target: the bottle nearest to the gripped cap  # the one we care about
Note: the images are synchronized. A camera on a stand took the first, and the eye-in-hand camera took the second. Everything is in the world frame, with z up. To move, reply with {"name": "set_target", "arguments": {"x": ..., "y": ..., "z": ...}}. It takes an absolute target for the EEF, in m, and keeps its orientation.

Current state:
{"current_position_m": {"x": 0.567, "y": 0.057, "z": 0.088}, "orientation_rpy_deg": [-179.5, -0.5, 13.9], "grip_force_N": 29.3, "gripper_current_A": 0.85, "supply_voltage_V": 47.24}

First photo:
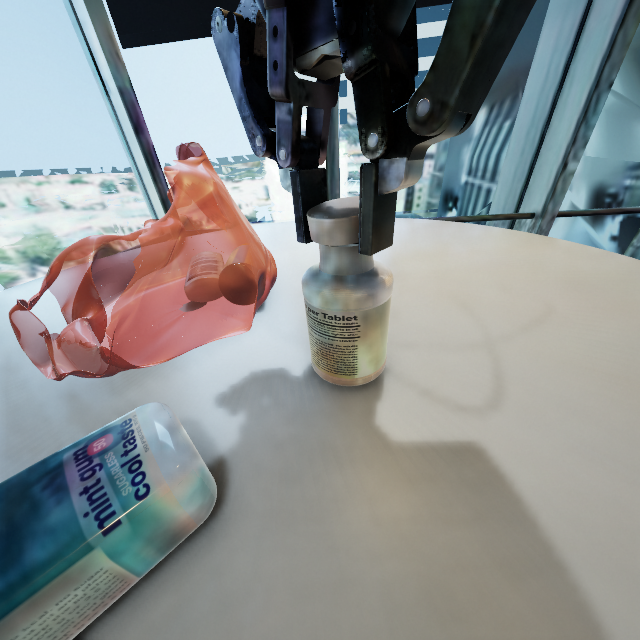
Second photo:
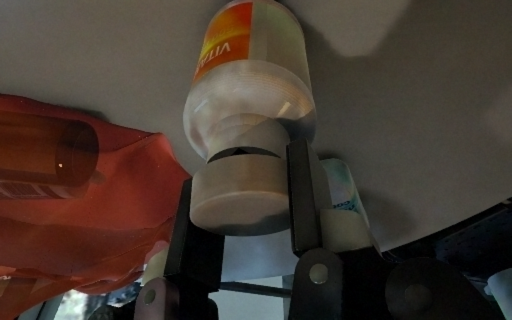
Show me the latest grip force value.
29.3 N

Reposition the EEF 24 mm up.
{"name": "set_target", "arguments": {"x": 0.567, "y": 0.057, "z": 0.112}}
